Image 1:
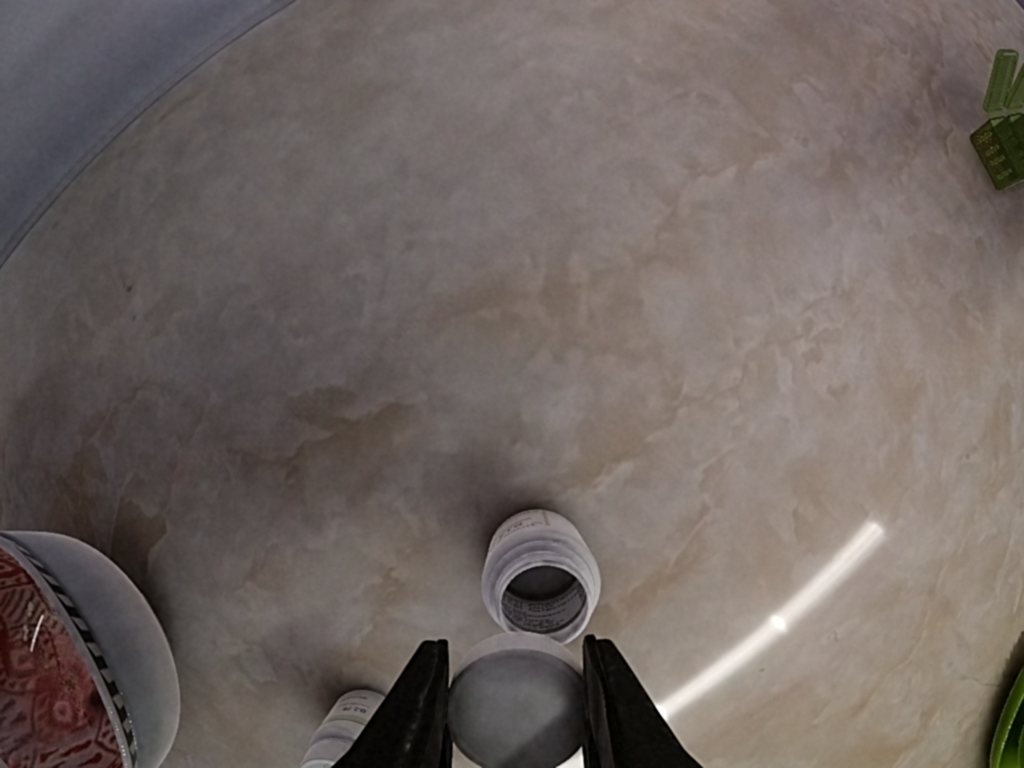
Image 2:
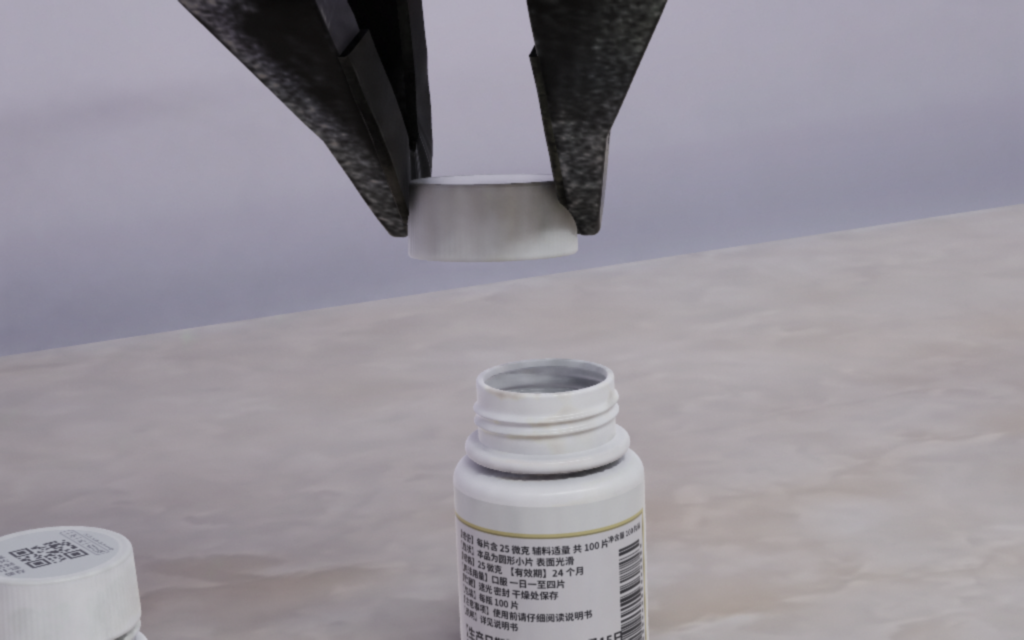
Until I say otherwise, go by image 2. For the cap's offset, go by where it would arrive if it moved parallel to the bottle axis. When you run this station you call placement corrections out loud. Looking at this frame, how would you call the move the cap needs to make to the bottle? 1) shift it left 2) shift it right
2

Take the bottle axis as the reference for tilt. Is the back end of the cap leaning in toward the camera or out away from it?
away

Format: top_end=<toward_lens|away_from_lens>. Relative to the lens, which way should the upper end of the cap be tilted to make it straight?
top_end=toward_lens

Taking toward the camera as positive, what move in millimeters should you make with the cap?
-10.6 mm

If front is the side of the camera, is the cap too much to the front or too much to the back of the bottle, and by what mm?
Too much to the front, 10.6 mm.
